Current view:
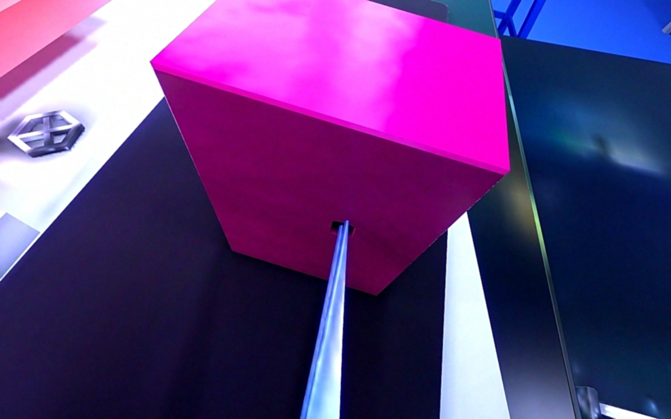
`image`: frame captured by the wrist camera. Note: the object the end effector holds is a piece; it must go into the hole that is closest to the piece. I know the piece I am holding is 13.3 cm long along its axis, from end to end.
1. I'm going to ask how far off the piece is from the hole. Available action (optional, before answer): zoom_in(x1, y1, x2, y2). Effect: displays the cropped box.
zoom_in(250, 150, 440, 340)
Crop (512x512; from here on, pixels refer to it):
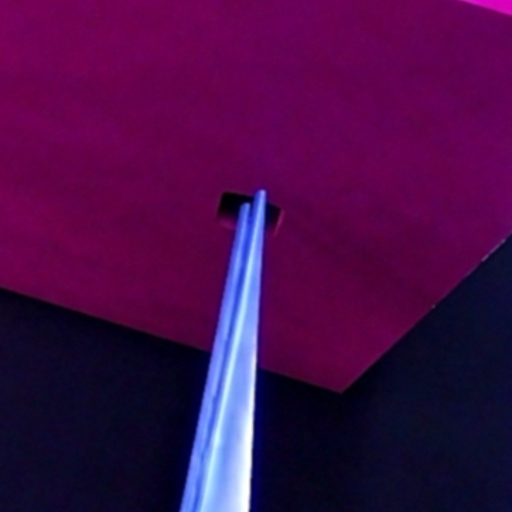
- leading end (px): (253,199)
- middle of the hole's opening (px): (249,215)
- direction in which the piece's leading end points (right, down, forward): [0.13, -0.89, 0.45]
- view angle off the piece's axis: 66°
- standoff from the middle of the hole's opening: 0.0012 m
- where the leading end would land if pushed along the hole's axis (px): (256,187)
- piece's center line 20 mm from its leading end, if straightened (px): (187,423)
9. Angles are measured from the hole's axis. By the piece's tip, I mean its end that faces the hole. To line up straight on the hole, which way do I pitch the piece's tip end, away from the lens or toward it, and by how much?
Away from the lens, 5°
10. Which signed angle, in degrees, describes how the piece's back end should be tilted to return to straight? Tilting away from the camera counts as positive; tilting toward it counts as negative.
-5°
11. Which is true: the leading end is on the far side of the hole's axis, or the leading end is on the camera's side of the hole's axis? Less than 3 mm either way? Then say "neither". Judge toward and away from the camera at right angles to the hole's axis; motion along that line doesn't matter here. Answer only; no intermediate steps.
camera's side
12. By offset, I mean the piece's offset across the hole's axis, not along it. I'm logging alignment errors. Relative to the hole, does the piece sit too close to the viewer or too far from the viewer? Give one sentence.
It sits too close to the viewer.
